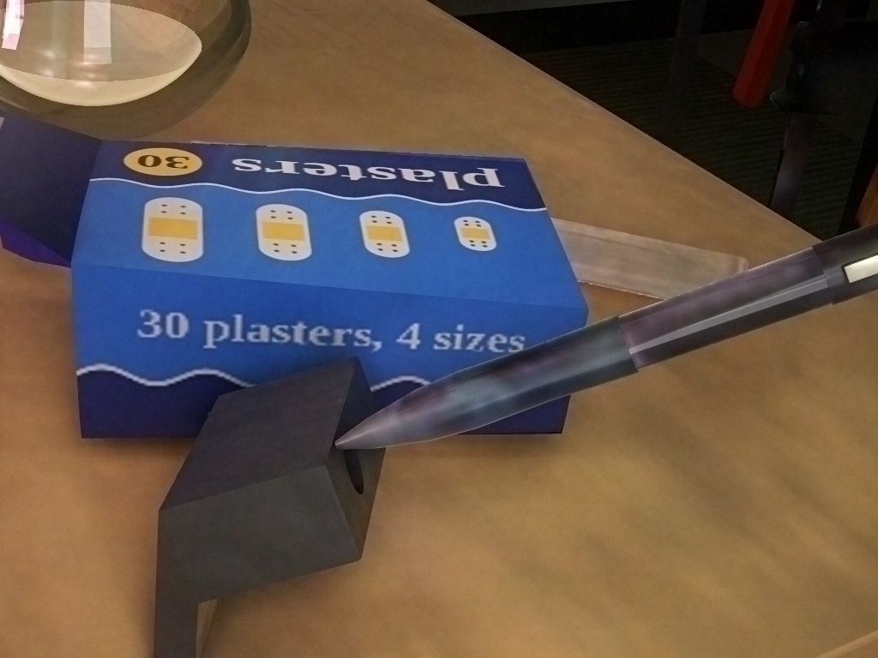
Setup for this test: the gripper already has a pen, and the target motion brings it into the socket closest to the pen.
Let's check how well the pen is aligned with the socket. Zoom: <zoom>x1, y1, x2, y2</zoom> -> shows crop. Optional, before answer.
<zoom>240, 320, 480, 560</zoom>
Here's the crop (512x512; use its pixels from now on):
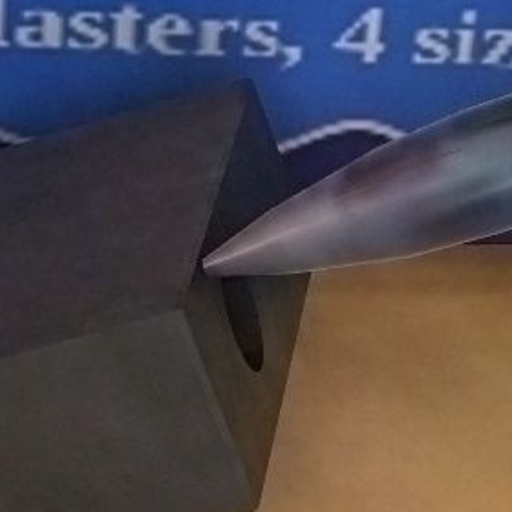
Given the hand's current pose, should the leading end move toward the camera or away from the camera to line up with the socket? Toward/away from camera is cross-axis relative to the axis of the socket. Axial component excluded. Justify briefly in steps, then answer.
Leading end at (206, 267), socket at (242, 312)
Gap along the axis ≈ 0.5 mm
Pushed straight in, it lands at (199, 269)
Its miss has a component of 29.9 px toward the camera
Scale that way ≈ 3.1 px/mm
Offset = 29.9 / 3.1 = 9.6 mm
Final answer: Away
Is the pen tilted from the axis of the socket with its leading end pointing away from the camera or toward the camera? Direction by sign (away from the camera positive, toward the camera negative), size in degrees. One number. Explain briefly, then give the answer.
If it were straight, the pen would be seen about 76° from end-on
It's seen about 74° from end-on
Its tail end leans 76 - 74 = 2° toward the camera, so its leading end points away from the camera
Final answer: 2
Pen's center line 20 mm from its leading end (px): (446, 183)
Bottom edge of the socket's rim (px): (259, 373)
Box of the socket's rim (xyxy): [221, 254, 263, 371]
